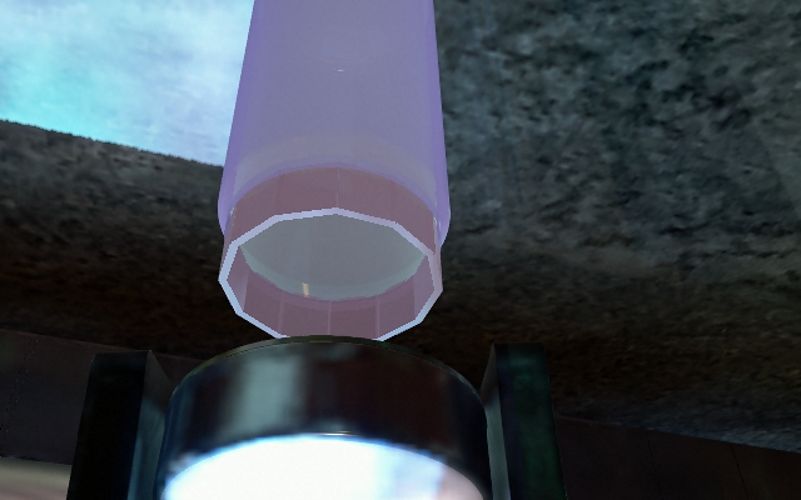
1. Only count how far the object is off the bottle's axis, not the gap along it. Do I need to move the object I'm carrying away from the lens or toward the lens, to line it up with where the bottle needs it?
I need to move it away from the lens.
